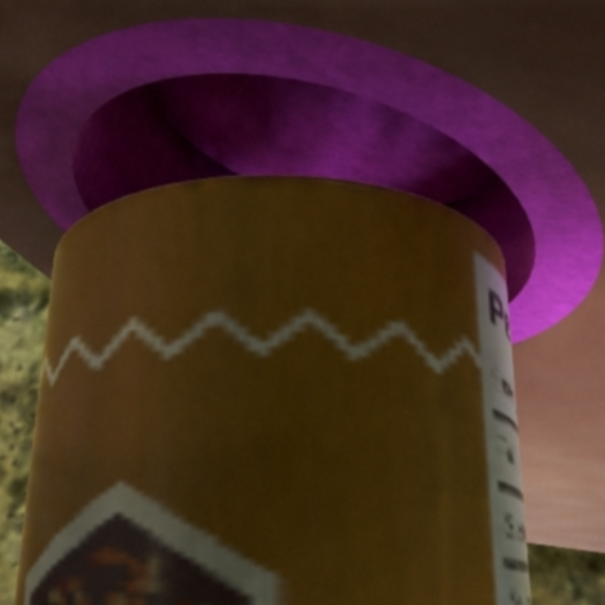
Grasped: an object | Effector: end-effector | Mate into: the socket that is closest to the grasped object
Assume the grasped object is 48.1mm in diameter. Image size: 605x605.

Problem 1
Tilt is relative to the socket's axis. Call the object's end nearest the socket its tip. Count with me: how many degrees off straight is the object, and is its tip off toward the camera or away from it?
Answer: 4.4 degrees, toward the camera.

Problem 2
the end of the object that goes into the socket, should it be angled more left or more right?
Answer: right

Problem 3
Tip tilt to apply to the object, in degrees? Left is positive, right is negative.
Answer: -13.1°
